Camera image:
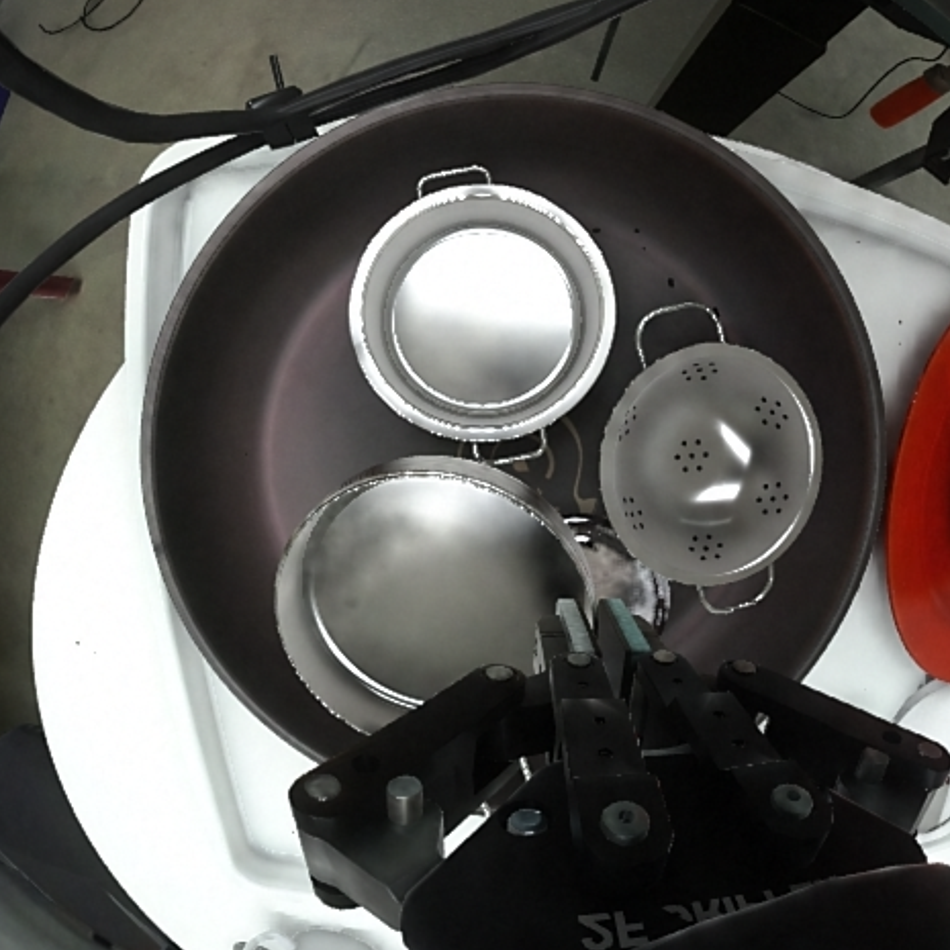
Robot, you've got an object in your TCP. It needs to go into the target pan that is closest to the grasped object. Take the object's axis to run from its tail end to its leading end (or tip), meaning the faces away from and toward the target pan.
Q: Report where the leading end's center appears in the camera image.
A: (439, 600)

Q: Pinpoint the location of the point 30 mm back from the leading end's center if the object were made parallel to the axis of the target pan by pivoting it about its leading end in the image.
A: (430, 643)

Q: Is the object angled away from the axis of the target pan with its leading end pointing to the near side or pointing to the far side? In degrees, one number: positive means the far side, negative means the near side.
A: -5

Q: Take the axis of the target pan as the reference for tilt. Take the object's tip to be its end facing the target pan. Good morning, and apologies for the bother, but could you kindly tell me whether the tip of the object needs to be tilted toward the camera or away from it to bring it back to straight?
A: Away

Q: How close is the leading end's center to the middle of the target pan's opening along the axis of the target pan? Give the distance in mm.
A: Can't tell exactly from nearly end-on: roughly 13 to 34 mm. A side view would help.

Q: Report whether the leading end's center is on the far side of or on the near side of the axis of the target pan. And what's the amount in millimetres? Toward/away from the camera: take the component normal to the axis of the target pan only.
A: far side, 28.7 mm

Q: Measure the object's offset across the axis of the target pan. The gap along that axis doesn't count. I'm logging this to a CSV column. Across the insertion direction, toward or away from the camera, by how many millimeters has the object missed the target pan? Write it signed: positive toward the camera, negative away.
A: -28.7

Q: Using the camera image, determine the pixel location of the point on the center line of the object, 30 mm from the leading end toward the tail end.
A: (423, 651)

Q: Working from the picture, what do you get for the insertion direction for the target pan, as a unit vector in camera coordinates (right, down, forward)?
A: [0.00, -0.32, 0.95]

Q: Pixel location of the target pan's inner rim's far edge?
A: (512, 809)

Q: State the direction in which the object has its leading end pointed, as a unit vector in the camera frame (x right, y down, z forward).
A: [0.07, -0.40, 0.91]

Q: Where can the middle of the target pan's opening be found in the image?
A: (528, 495)

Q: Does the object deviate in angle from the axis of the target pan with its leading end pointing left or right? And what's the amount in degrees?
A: right, 4°

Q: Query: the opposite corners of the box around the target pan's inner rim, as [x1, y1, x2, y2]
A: [154, 94, 876, 808]
